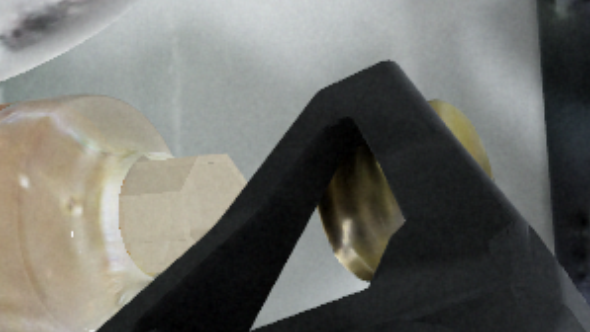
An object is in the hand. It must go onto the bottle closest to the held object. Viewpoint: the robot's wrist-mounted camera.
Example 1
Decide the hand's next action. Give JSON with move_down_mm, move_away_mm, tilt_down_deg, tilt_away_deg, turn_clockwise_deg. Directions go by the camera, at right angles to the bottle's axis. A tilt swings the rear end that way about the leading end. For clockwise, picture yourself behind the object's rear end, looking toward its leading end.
{"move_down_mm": -0.1, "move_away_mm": -0.6, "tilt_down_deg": 7, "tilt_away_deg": 1, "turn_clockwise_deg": 0}
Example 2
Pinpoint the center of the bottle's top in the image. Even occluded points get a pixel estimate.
[218, 210]
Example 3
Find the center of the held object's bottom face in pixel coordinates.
[360, 200]
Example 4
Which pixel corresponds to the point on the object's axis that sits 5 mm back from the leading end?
[387, 194]
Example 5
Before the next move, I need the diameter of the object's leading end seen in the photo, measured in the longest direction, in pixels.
164 px
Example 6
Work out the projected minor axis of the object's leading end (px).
82 px
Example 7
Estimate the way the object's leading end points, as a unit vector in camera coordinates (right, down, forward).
[-0.80, 0.22, 0.55]
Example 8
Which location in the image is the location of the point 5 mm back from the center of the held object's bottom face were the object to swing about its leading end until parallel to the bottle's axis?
[387, 198]
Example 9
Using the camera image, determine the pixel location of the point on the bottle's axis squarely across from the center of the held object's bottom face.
[358, 199]
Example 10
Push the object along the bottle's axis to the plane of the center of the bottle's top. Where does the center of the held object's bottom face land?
[220, 211]
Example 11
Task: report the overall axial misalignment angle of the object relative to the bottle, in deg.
7°
